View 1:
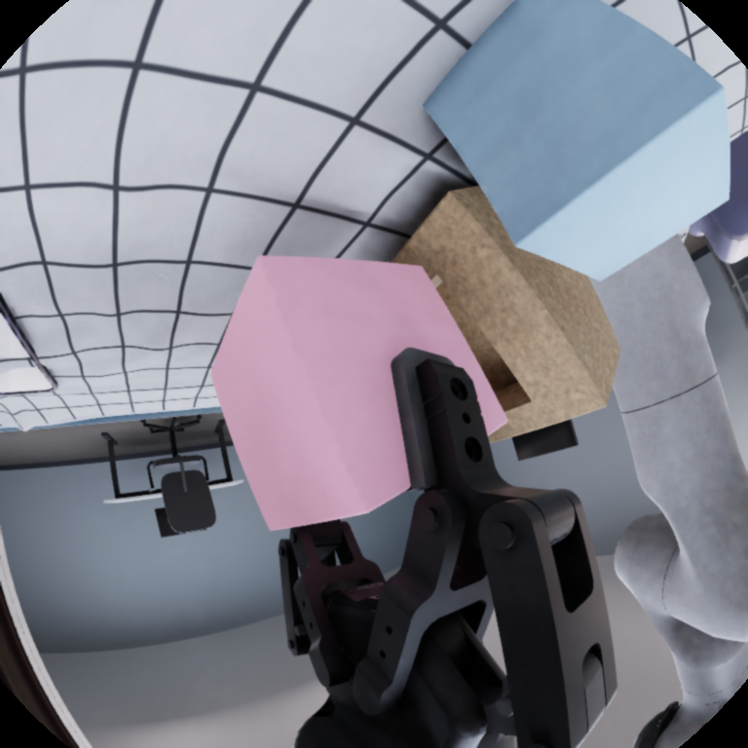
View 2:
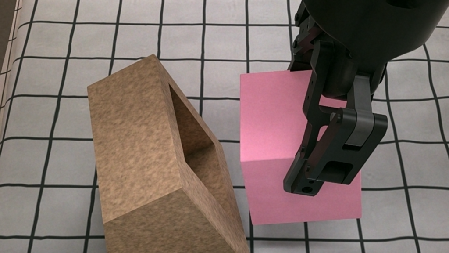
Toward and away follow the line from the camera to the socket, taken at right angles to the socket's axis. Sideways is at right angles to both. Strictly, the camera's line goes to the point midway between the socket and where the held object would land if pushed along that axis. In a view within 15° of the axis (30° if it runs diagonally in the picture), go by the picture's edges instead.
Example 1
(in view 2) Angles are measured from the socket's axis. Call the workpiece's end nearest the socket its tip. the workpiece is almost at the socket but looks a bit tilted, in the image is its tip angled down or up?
its tip is angled up.
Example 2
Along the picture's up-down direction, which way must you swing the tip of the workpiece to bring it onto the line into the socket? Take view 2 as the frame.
Downward
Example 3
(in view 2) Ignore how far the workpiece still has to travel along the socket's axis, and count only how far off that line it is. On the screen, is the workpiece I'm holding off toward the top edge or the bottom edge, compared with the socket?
bottom
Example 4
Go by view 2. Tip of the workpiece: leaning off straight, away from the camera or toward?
Toward
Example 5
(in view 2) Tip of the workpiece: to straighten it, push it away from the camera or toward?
Away
